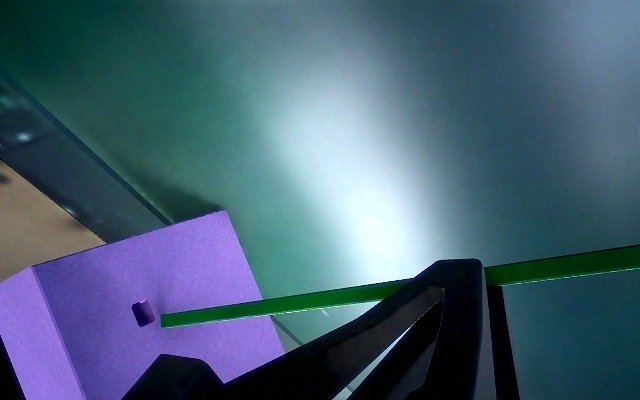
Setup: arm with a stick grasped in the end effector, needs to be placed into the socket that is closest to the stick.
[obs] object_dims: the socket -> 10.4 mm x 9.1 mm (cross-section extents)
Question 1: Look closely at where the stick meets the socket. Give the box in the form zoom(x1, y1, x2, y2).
zoom(100, 270, 220, 390)
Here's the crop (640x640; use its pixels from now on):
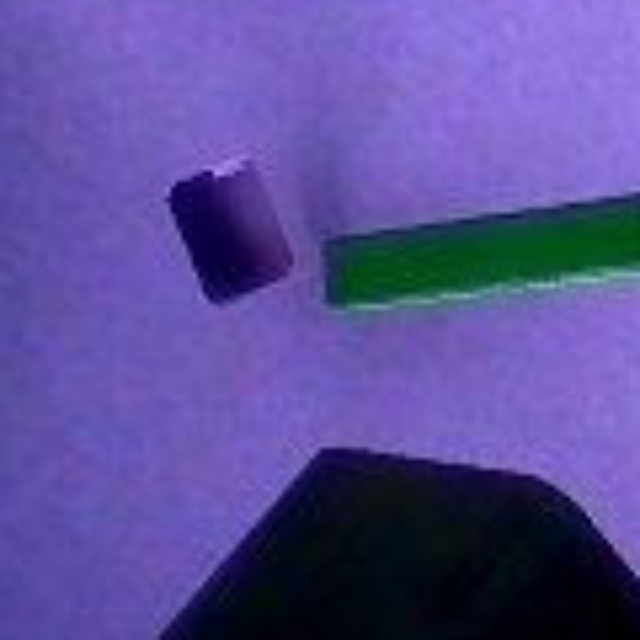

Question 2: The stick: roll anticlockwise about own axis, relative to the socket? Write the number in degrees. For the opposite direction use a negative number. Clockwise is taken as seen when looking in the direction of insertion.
-19

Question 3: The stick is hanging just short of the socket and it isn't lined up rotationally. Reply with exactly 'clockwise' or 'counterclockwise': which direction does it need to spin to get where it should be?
counterclockwise

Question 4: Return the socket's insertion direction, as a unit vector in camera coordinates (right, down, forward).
[-0.79, 0.35, 0.51]

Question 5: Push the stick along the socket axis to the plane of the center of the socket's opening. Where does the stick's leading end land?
[320, 282]

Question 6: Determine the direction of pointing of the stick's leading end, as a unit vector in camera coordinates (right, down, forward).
[-0.81, 0.21, 0.54]

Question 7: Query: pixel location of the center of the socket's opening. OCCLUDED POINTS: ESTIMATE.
[231, 230]

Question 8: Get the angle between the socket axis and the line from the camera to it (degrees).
39 degrees

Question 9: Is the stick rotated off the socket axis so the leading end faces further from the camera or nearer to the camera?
Further

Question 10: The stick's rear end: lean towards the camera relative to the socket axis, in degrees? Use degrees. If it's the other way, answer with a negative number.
2

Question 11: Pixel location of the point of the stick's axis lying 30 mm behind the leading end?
[607, 237]

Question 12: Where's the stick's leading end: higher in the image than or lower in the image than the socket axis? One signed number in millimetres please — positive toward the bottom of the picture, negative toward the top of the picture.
6.4

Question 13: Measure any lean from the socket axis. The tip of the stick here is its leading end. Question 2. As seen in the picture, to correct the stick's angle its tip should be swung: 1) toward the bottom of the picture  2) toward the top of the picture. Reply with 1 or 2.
1

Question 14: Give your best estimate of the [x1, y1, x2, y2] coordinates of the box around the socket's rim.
[161, 150, 298, 313]

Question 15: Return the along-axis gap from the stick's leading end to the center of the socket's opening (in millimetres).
3.0 mm

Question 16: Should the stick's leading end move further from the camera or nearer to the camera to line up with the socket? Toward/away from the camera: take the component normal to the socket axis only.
Nearer

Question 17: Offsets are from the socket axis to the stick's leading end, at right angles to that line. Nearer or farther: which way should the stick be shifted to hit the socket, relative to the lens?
Nearer

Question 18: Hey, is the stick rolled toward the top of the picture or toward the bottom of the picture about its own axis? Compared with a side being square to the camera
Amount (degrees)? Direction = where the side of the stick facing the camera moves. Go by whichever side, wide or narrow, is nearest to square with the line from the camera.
Up, 4 degrees
